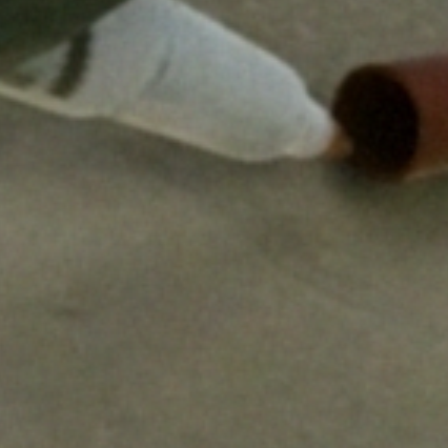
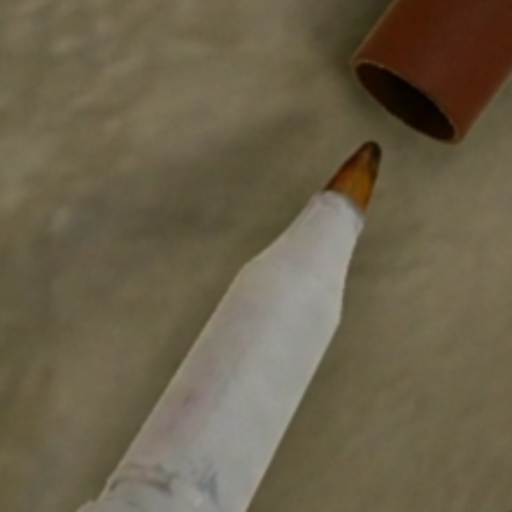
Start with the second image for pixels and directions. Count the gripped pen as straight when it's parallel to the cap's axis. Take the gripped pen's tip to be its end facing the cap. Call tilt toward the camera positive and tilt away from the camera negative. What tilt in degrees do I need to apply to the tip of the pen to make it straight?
+24°
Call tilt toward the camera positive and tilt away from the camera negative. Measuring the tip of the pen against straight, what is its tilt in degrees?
-24°
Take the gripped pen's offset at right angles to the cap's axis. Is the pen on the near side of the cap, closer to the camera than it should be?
No
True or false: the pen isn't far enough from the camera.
False
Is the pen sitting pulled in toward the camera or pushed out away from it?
Pushed out away from the camera, 2 mm.
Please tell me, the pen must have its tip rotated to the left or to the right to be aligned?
To the right.
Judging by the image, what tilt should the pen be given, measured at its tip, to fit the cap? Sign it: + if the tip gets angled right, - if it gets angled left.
6°
